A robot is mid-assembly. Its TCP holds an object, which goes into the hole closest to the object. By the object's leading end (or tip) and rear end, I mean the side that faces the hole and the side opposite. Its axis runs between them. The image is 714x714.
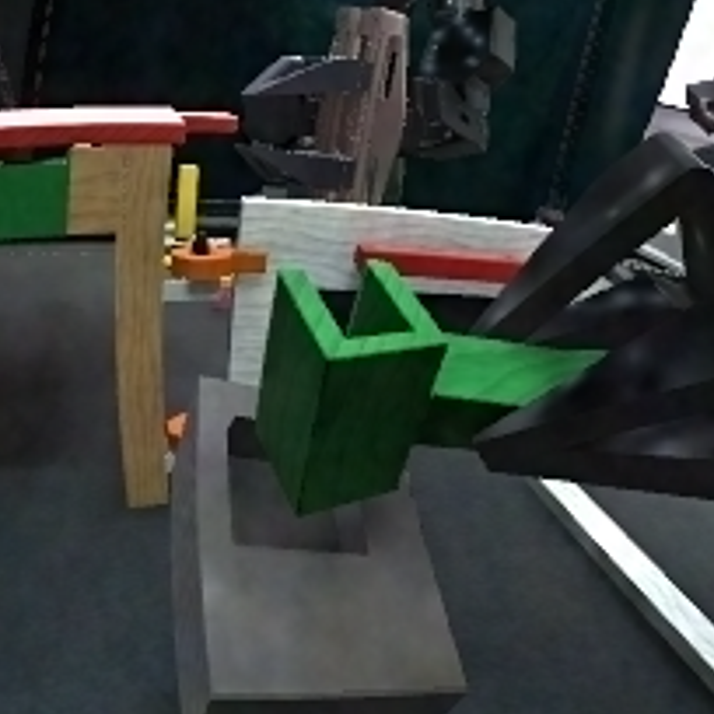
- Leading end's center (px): x=321, y=454
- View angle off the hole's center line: 44°

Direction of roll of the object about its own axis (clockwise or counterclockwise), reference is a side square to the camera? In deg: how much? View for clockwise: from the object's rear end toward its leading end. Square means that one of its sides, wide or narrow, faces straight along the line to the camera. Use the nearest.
32° counterclockwise
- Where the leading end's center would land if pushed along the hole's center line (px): x=315, y=466

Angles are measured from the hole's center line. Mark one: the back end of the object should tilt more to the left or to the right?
right

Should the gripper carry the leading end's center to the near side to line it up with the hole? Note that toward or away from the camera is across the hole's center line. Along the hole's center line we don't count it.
Yes

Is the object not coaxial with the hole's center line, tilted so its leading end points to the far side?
Yes
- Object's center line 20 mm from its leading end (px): x=337, y=384

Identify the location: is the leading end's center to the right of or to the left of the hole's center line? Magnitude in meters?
0.003 m right

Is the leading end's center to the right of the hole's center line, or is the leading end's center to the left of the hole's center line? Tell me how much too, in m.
0.003 m right

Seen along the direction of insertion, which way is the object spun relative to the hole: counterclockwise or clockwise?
It's spun counterclockwise.
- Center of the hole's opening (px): x=294, y=482
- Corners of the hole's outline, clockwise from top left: x=226, y=414, x=345, y=433, x=370, y=555, x=232, y=544
